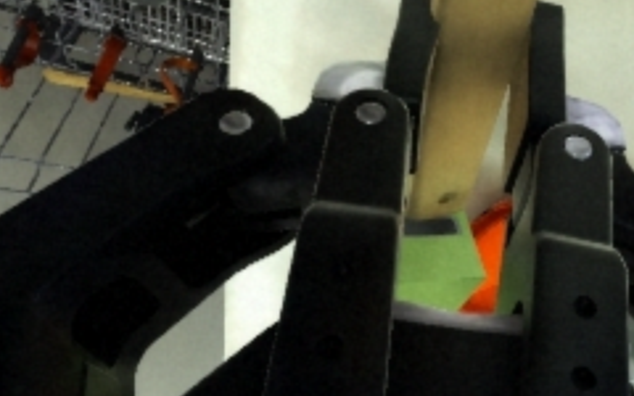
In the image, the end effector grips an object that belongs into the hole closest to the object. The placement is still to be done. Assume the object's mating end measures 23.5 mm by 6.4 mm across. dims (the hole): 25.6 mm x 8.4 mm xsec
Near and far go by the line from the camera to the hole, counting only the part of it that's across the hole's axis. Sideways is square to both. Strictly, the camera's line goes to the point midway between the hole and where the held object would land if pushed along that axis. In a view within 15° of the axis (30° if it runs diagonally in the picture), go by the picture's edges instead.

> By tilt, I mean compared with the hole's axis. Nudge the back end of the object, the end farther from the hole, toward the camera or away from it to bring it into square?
Away from it
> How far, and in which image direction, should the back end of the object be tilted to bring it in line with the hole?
7.0° to the right
